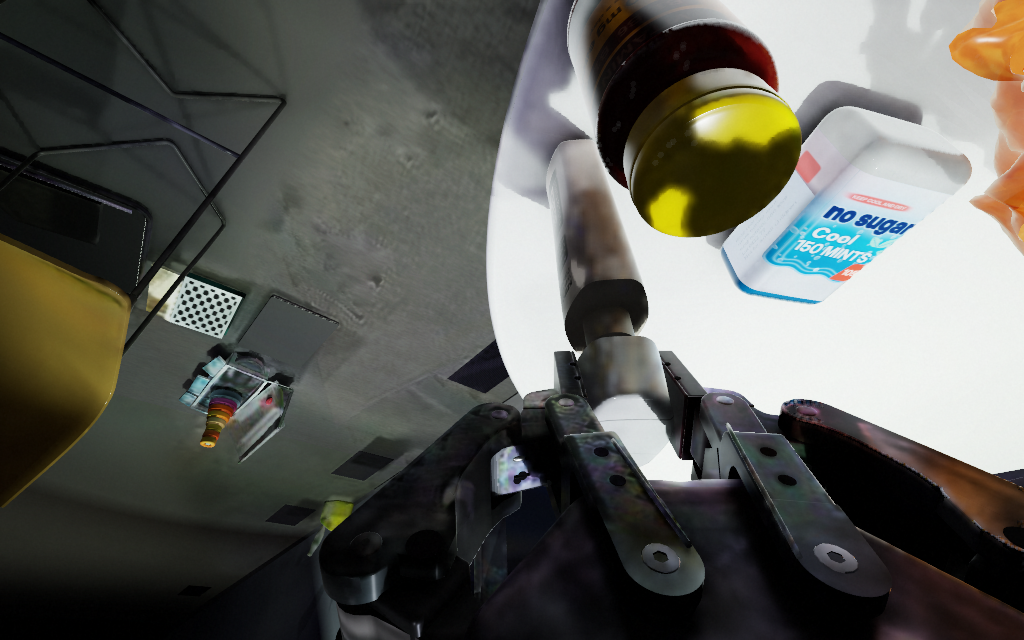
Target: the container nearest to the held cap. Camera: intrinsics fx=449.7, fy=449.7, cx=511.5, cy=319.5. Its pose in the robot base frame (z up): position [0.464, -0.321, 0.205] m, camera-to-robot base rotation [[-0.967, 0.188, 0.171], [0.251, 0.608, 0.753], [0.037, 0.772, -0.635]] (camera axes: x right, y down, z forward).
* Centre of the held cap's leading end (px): [615, 379]
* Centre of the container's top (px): [612, 347]
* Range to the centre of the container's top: 16.9 cm
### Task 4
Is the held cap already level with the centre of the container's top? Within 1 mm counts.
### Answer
No
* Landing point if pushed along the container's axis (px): [609, 351]
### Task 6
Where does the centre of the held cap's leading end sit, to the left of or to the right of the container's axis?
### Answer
Left
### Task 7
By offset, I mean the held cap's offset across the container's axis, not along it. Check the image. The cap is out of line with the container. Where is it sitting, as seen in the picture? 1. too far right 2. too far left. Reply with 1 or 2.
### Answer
2
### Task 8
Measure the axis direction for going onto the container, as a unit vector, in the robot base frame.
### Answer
[0.00, 0.00, -1.00]
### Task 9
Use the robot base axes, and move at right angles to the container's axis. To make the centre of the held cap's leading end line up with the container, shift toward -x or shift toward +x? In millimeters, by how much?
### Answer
-x, 1.5 mm
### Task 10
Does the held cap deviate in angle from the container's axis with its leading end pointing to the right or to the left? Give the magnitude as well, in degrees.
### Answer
Right, 1°
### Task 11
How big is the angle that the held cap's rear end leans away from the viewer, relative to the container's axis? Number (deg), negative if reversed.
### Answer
-5
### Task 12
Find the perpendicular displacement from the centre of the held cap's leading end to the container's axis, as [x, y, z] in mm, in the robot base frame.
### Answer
[-1.5, -2.1, 0.0]
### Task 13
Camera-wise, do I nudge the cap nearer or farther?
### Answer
nearer
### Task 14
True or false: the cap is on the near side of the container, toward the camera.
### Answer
False
